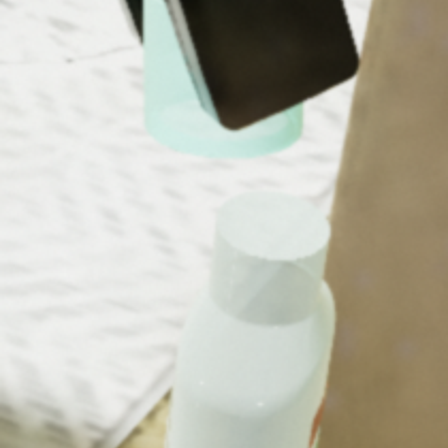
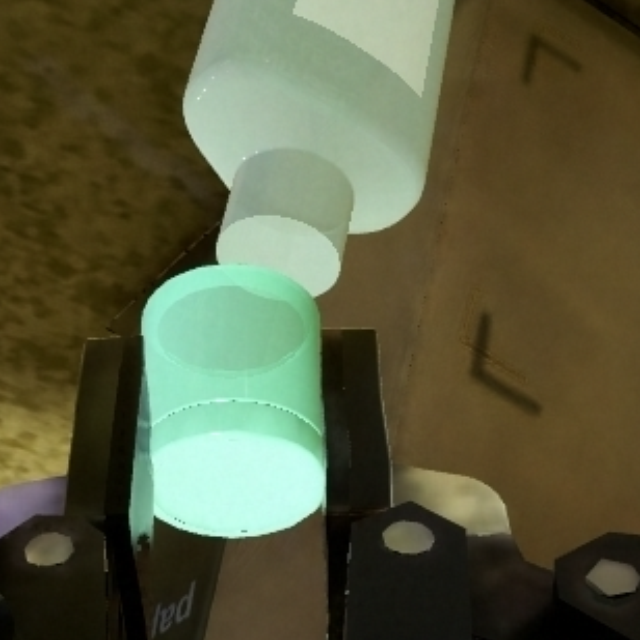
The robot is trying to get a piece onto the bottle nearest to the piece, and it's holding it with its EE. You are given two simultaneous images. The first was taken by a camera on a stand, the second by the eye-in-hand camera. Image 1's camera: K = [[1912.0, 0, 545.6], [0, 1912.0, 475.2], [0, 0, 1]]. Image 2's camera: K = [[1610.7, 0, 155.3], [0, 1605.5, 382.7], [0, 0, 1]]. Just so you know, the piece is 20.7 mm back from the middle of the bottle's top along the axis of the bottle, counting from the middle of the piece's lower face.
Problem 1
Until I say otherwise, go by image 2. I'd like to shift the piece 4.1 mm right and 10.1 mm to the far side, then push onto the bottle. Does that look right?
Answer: Not yet. Tilt the piece's rear end 11° left, pivoting on its leading end. Then make that move, and push it straight on.
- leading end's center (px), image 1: (224, 127)
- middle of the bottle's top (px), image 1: (273, 224)
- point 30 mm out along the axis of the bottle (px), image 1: (294, 56)
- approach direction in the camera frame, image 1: [-0.20, 0.71, 0.67]
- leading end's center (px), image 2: (230, 320)
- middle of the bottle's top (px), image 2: (277, 259)
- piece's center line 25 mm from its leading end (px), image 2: (232, 485)
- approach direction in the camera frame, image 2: [0.22, -0.78, 0.58]
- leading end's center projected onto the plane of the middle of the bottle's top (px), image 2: (260, 204)
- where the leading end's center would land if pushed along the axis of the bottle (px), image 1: (212, 243)
